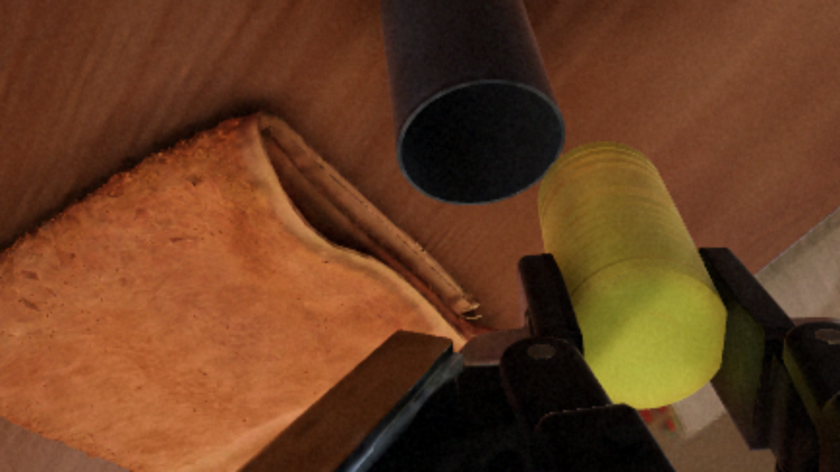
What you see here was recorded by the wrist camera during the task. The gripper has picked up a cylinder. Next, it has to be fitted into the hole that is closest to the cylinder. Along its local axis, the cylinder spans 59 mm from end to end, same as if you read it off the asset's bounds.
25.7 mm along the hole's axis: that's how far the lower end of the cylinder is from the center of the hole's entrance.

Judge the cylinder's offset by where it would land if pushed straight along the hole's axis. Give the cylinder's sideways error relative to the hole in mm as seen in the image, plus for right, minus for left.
+24.3 mm
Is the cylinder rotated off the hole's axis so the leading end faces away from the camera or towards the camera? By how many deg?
away, 23°
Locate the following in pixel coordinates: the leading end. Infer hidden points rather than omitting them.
[600, 199]
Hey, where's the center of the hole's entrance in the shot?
[481, 147]
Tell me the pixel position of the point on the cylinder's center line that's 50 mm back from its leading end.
[636, 313]
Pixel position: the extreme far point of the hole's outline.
[499, 198]
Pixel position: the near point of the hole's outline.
[460, 87]
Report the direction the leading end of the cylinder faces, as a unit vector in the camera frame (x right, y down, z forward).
[0.00, -0.43, 0.90]
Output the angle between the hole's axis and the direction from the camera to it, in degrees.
44°
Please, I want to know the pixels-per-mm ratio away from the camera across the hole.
2.8
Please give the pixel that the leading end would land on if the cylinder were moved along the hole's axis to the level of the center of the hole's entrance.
[575, 126]
